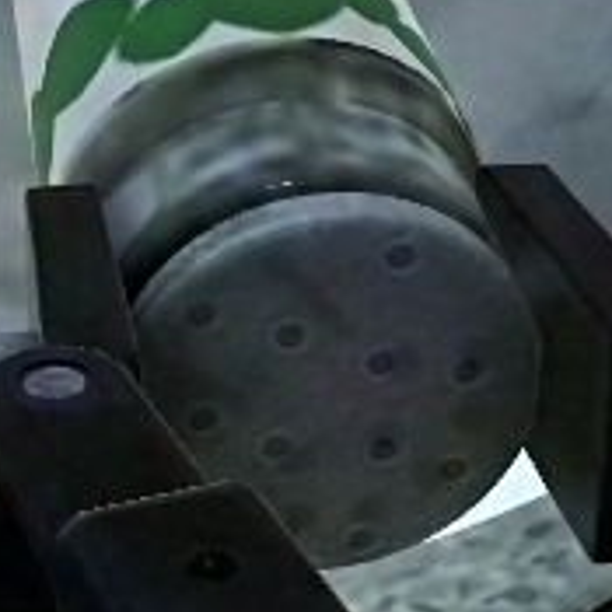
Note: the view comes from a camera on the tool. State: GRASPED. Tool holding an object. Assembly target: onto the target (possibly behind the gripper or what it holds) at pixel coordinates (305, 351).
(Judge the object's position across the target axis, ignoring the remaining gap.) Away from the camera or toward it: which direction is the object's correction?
Away from the camera.
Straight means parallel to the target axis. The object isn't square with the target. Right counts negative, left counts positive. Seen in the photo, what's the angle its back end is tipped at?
-1.7°
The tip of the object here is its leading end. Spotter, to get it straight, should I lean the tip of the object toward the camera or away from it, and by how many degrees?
Toward the camera, 6.1°
